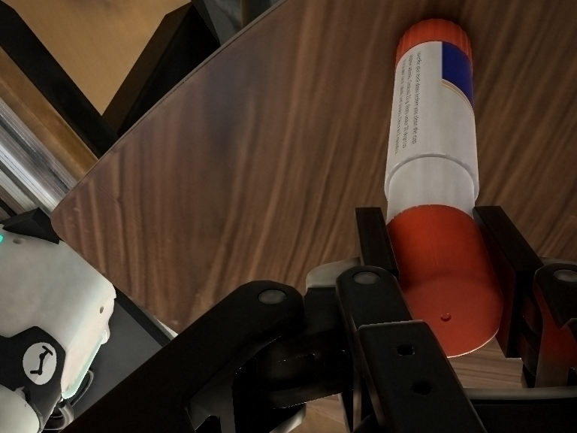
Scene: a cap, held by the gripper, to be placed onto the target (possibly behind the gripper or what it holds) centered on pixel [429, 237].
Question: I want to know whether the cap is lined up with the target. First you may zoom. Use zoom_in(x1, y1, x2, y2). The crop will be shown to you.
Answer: zoom_in(310, 170, 510, 370)
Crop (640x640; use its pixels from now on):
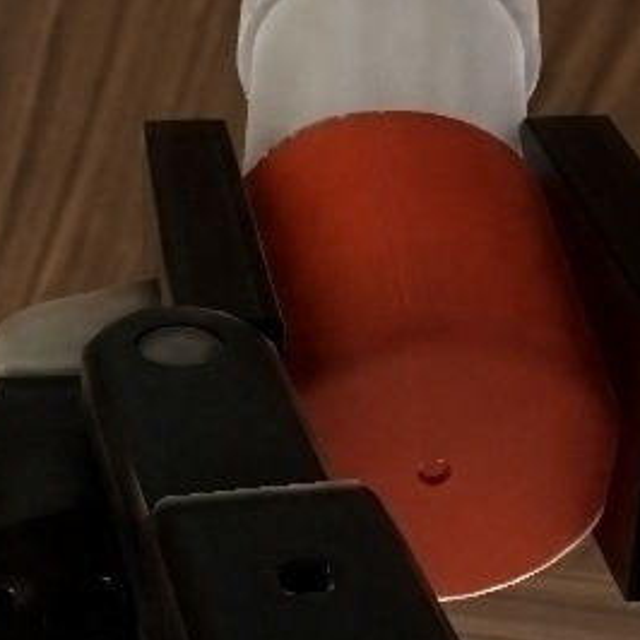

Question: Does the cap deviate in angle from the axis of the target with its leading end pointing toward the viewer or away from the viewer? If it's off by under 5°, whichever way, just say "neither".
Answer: away

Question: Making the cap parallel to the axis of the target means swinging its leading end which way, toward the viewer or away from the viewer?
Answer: toward

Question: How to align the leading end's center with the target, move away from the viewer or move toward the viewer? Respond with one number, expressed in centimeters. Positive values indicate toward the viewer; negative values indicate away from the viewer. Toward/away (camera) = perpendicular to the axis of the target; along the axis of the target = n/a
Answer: -0.03

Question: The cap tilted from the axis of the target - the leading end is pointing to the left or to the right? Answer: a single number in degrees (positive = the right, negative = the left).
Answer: -9

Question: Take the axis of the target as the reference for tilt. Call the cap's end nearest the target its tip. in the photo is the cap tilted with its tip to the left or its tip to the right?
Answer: left

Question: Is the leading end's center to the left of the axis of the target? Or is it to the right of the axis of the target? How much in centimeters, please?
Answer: left, 0.02 cm

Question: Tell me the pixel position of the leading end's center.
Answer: (380, 249)

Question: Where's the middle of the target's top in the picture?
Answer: (383, 217)

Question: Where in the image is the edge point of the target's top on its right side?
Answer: (532, 220)

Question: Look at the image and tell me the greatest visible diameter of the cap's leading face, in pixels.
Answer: 341 px

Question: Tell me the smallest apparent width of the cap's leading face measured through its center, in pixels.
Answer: 265 px

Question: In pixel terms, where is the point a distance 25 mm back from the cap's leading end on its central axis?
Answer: (432, 465)

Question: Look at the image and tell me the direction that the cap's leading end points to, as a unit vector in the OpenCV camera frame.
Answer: [0.04, -0.56, 0.83]

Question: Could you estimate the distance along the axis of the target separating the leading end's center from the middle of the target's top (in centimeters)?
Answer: 0.39 cm

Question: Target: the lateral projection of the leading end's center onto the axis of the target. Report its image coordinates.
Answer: (382, 252)

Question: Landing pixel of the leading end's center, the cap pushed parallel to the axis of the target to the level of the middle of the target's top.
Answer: (380, 214)
